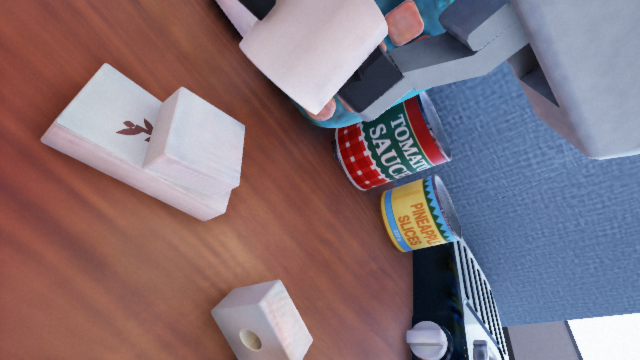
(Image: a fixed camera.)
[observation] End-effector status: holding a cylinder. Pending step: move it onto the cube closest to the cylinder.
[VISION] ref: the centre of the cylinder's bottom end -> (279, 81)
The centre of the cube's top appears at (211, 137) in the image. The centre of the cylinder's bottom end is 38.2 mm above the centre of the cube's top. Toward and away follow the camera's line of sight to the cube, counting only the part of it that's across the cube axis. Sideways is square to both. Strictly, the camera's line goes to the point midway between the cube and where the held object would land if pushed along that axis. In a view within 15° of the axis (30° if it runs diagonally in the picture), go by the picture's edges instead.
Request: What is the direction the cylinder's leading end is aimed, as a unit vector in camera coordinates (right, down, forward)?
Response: [-0.67, 0.70, 0.24]
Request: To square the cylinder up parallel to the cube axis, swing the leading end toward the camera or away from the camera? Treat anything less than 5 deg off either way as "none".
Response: away
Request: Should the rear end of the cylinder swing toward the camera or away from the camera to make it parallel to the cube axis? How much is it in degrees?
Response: 23 deg toward
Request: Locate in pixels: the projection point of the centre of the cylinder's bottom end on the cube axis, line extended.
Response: (287, 86)
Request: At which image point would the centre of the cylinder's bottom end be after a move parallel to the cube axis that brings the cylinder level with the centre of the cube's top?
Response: (203, 134)
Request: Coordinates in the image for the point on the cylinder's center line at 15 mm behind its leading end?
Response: (313, 39)
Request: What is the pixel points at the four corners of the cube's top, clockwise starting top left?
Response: (181, 84), (246, 125), (240, 186), (163, 153)
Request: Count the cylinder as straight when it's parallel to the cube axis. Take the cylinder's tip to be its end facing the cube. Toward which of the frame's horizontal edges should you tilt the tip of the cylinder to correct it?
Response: Toward the top edge
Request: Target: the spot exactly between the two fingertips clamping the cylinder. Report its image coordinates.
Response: (297, 56)
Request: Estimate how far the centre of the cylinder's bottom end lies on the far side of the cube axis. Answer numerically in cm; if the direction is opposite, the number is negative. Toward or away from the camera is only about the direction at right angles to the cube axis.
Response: -0.25
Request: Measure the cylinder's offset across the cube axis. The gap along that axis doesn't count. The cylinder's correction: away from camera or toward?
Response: Away from the camera.
